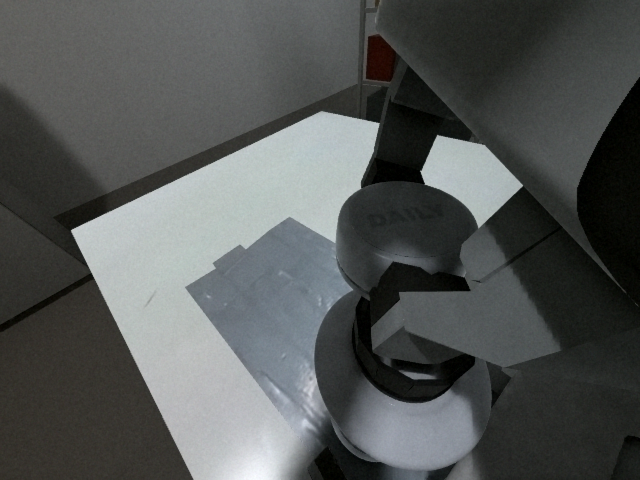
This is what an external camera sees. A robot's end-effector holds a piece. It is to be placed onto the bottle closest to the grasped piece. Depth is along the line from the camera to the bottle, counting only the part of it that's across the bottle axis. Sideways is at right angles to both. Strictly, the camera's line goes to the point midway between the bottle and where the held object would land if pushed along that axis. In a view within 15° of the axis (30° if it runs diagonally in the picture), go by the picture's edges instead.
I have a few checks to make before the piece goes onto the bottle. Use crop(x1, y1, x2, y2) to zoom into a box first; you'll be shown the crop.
crop(280, 150, 570, 440)
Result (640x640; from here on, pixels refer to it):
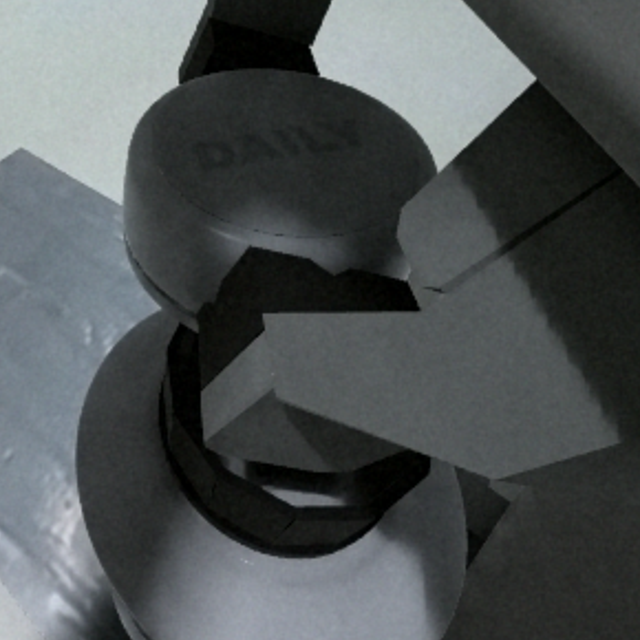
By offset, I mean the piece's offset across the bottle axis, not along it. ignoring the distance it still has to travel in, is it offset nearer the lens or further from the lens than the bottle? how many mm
further from the lens, 16.6 mm
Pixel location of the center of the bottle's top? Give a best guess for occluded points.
[294, 375]
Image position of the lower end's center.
[253, 234]
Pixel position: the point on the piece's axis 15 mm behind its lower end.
[271, 162]
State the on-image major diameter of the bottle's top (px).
293 px
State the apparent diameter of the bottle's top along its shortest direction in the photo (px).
227 px
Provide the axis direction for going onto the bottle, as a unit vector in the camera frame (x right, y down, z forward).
[0.08, 0.68, 0.73]
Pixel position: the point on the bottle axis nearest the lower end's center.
[304, 356]
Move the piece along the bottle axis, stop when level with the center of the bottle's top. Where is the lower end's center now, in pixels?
[247, 257]
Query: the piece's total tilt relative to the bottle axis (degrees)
1°
